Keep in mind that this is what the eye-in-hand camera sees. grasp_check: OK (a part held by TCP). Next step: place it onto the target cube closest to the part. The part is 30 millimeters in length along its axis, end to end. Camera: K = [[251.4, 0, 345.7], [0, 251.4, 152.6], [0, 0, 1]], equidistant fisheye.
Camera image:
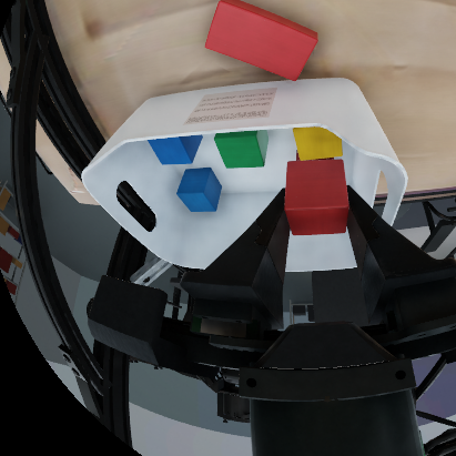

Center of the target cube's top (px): [318, 143]
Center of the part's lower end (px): [316, 176]
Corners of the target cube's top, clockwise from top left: [291, 128], [340, 122], [343, 157], [299, 161]
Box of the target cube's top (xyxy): [291, 122, 343, 161]
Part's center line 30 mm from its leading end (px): [318, 223]
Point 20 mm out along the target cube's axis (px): [319, 166]
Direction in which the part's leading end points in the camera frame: [-0.10, -0.73, 0.67]
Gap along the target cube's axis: 27.4 mm
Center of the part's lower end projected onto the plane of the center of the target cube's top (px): [315, 143]

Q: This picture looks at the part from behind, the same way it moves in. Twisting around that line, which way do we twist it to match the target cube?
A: Counterclockwise.

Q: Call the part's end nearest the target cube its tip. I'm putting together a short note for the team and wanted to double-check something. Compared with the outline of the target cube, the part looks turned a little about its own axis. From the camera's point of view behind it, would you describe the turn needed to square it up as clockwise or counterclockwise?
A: Counterclockwise

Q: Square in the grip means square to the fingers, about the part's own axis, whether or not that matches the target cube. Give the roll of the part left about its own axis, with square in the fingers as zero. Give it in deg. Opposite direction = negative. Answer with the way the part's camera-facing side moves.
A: -1
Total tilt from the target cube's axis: 2°
